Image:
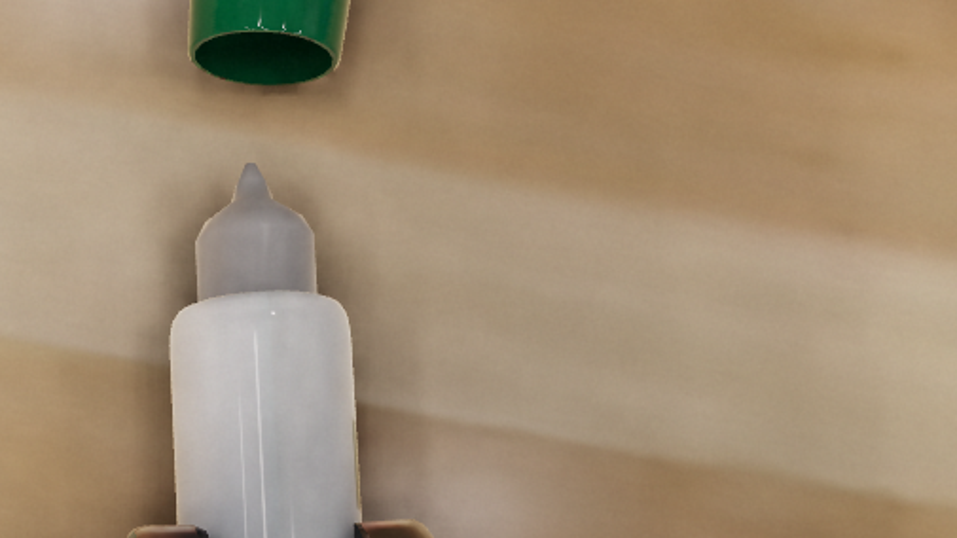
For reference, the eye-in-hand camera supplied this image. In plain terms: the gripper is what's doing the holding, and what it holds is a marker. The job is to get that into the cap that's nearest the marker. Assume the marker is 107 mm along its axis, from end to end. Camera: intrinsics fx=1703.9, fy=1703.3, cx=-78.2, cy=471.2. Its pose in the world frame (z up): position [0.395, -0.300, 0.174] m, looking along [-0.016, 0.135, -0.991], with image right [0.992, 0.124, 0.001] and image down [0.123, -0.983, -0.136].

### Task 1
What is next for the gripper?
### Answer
Tilt the marker's tail end 8° left, pivoting on its leading end. Move the marker 2 mm toward the camera. Then guide it straight in.

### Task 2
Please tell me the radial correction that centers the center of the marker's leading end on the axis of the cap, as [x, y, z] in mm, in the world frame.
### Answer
[-0.1, 0.0, 1.7]

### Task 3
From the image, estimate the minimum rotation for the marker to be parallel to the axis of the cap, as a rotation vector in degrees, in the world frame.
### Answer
[1, 0, -8]

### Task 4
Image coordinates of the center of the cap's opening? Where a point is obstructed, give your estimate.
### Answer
[263, 59]

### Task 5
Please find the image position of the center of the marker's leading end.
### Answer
[250, 164]

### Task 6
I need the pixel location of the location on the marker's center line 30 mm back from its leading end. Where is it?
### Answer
[265, 458]

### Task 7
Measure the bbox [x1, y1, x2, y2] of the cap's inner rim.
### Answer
[194, 31, 332, 84]

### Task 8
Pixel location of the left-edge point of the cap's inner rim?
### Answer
[194, 54]

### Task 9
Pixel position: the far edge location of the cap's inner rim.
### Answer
[260, 84]

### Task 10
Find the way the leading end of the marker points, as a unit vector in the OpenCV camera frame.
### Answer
[-0.02, -0.99, 0.15]

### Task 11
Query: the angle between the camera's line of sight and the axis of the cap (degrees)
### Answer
68°

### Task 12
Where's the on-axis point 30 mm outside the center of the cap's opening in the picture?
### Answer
[233, 349]

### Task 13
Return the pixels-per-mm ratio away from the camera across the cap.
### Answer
3.9

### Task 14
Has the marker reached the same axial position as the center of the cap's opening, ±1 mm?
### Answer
No

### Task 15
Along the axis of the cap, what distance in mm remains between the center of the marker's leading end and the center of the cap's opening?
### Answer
11 mm

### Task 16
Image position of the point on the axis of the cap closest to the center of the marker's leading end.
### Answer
[252, 158]

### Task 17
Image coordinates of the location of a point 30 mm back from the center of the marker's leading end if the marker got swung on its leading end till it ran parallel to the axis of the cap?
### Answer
[220, 456]

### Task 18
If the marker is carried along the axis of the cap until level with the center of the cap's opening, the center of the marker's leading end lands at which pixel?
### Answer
[260, 65]
